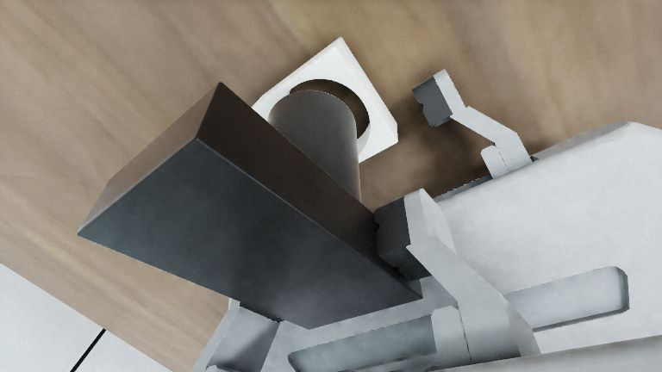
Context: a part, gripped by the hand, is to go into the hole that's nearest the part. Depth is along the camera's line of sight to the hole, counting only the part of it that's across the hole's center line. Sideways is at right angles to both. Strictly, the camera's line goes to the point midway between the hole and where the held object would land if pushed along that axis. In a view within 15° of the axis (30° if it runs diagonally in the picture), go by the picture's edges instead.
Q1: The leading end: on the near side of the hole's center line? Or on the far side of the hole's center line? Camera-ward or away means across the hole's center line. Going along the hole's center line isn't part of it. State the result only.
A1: near side
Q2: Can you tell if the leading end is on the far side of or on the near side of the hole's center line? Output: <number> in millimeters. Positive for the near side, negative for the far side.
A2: 1.9
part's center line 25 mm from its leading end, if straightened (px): [298, 158]
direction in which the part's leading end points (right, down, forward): [0.01, -0.75, 0.66]
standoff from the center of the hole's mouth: 9.3 mm
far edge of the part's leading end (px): [298, 157]
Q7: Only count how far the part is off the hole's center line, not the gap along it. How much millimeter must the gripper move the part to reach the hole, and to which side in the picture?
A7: 3.9 mm to the right
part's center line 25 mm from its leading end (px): [308, 172]
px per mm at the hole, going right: 2.3
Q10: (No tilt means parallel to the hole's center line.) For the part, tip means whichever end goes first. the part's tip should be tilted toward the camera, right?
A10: no
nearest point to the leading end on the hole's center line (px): [319, 135]
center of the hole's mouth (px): [322, 126]
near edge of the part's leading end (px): [328, 92]
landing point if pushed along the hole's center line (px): [315, 119]
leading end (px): [311, 128]
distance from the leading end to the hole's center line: 4.3 mm
